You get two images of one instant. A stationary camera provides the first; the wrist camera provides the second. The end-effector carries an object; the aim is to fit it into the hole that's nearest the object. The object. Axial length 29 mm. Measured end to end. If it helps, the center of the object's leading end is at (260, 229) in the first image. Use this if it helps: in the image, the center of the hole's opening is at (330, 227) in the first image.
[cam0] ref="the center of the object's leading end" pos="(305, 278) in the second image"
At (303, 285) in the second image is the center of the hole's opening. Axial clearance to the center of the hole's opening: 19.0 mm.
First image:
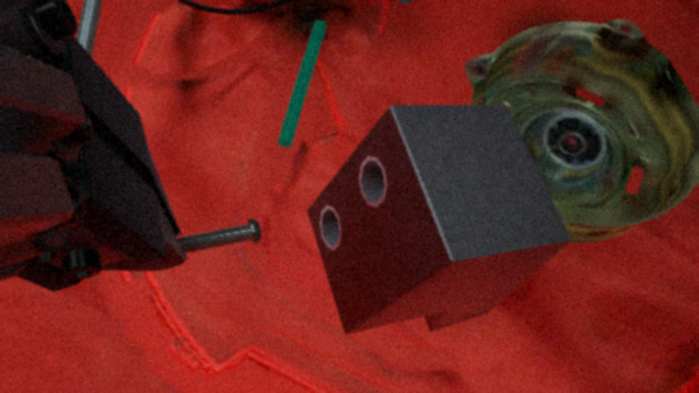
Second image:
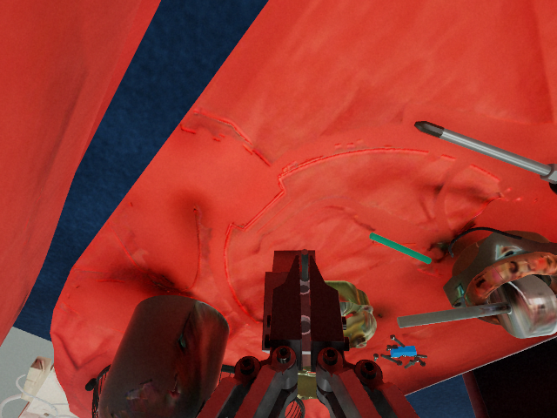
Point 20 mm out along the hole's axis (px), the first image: (258, 236)
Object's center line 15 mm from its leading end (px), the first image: (198, 242)
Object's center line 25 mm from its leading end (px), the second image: (304, 255)
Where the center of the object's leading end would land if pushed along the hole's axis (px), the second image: (305, 286)
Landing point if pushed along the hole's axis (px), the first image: (328, 221)
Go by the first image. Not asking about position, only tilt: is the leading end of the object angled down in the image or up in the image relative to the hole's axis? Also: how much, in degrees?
Up, 5°
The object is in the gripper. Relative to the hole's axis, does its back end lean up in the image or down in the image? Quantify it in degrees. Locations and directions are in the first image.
Down, 5°
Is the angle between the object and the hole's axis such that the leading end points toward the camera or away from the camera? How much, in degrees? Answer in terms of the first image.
Toward, 14°
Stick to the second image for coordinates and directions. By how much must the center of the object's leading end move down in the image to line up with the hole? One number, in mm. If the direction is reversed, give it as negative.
-0.2
